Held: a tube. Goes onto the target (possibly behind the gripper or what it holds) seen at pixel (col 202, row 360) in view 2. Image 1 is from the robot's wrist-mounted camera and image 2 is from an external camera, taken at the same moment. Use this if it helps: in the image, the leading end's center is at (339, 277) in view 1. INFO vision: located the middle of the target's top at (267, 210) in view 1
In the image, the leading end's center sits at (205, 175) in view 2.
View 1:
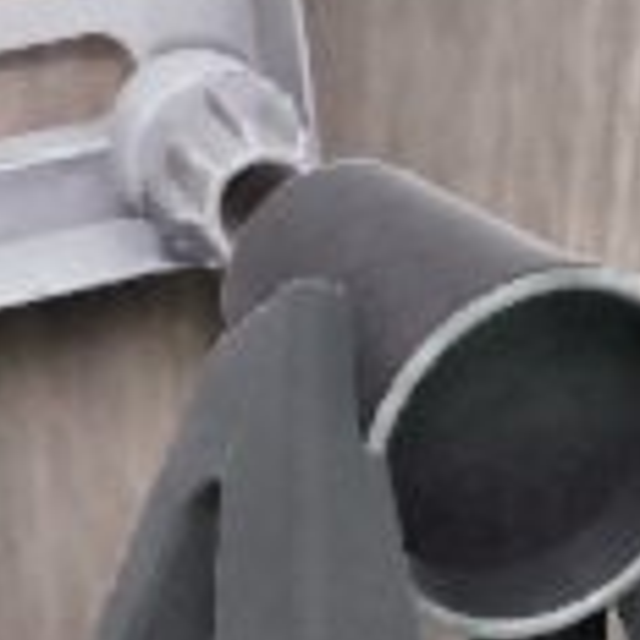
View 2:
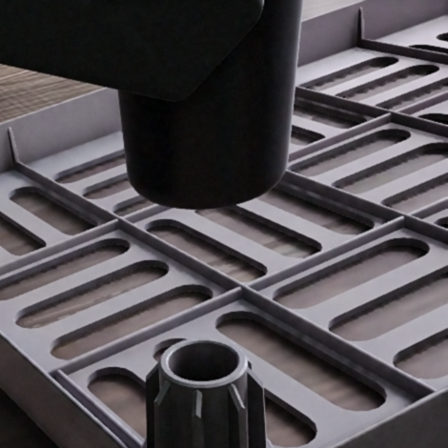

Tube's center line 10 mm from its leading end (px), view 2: (204, 111)
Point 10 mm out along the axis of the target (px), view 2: (202, 309)
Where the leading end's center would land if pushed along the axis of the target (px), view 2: (207, 351)
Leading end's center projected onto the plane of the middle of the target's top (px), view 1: (251, 194)

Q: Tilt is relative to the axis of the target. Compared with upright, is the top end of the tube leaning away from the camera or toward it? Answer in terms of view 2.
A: toward

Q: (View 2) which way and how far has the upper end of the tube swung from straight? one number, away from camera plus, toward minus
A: -3.1°

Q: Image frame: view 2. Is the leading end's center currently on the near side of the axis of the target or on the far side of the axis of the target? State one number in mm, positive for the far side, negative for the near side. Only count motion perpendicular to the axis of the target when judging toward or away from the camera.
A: 2.6

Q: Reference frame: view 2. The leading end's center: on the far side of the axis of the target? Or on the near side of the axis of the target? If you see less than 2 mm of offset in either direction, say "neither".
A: Far side

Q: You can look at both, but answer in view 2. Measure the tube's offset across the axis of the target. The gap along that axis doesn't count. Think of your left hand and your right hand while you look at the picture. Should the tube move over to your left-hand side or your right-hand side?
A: It should move over to the left-hand side.

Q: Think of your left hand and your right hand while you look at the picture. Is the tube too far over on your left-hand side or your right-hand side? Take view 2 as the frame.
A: It's too far over on the right-hand side.
